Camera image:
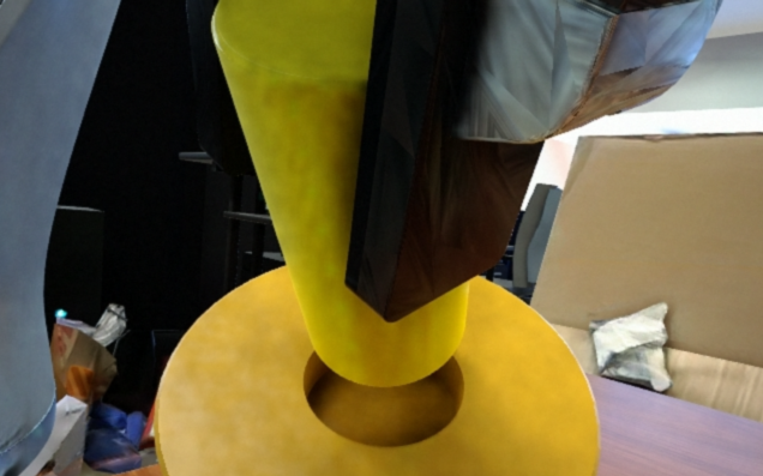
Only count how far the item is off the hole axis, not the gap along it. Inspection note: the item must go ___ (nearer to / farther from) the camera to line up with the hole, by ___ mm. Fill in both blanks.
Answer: Nearer to, 6.3 mm
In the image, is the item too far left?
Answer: Yes
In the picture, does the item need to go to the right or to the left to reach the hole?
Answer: It needs to go to the right.
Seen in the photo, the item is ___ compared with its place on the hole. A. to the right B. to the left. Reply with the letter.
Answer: B
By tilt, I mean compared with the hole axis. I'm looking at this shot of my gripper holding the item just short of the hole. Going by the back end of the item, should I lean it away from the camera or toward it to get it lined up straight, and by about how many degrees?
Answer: Away from the camera, 14°
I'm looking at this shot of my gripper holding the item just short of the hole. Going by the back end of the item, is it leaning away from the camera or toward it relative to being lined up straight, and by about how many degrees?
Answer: Toward the camera, 14°
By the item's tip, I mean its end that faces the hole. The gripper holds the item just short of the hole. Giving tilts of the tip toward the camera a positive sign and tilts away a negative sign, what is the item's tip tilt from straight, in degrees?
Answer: -14°
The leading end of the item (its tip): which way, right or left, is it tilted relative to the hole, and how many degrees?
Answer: Right, 6°
